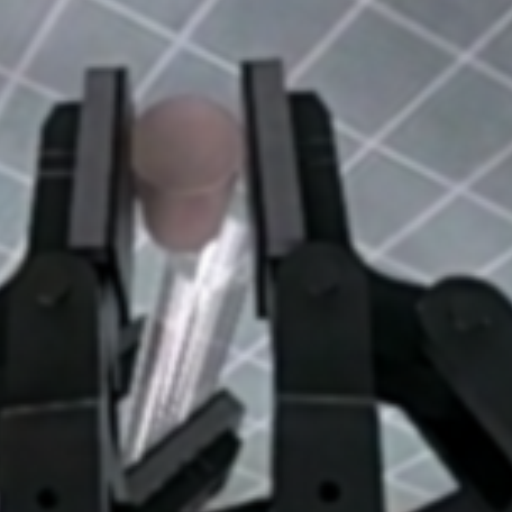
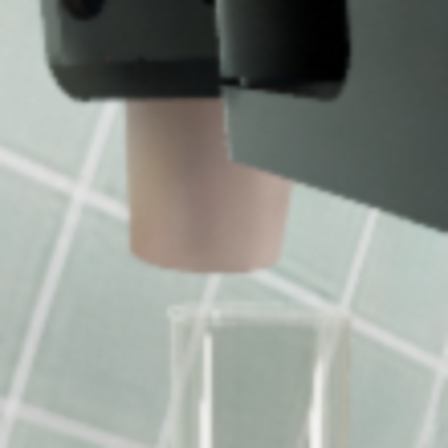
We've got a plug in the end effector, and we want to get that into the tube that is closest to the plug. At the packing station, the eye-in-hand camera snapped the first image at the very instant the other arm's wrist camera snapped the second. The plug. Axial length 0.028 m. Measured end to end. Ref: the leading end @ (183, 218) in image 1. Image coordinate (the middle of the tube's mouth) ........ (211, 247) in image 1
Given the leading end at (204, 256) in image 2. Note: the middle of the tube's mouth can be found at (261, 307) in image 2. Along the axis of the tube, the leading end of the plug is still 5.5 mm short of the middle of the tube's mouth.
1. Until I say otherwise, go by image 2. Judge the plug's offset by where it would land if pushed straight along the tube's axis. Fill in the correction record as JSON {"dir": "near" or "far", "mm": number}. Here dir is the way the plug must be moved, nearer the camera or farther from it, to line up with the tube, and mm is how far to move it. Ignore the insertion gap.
{"dir": "far", "mm": 3}

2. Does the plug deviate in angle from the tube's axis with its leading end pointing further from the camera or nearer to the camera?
Further

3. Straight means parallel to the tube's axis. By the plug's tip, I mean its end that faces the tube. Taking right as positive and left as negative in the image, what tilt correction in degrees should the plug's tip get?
3°

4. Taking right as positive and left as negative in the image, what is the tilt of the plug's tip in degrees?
-3°
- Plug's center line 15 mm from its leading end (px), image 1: (184, 179)
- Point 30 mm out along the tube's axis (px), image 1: (240, 141)
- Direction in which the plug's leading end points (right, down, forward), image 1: [0.00, 0.51, 0.86]
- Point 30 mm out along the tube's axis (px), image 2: (265, 27)
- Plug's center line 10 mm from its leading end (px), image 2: (211, 161)
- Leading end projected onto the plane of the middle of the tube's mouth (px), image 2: (204, 308)
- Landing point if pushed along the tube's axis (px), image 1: (179, 236)
